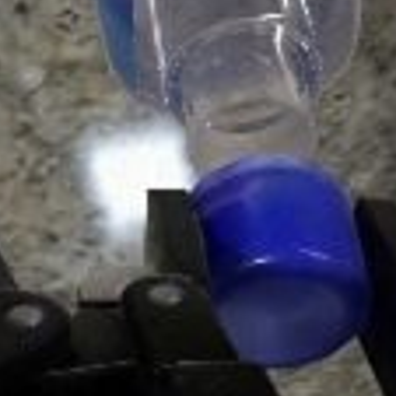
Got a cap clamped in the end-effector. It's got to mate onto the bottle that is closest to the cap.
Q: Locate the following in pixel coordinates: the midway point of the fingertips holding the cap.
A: [261, 241]

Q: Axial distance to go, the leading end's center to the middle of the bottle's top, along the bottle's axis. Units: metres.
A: 0.017 m

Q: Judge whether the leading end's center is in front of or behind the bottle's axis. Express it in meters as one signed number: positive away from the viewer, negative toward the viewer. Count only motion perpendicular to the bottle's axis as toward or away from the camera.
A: 0.002

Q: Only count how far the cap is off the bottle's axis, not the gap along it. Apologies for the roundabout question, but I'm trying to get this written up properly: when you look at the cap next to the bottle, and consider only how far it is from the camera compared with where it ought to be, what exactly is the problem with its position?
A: It's too far from the camera

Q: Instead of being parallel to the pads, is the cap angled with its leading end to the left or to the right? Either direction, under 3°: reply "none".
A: none

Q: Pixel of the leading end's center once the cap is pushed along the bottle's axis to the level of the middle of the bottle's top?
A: [253, 155]

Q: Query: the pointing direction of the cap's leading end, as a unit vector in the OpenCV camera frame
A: [0.00, -0.64, 0.77]

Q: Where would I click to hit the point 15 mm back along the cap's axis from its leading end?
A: [274, 281]

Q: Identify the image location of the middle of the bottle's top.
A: [253, 146]

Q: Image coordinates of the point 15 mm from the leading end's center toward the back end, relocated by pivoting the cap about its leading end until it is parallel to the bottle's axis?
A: [275, 282]

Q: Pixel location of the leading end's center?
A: [264, 218]
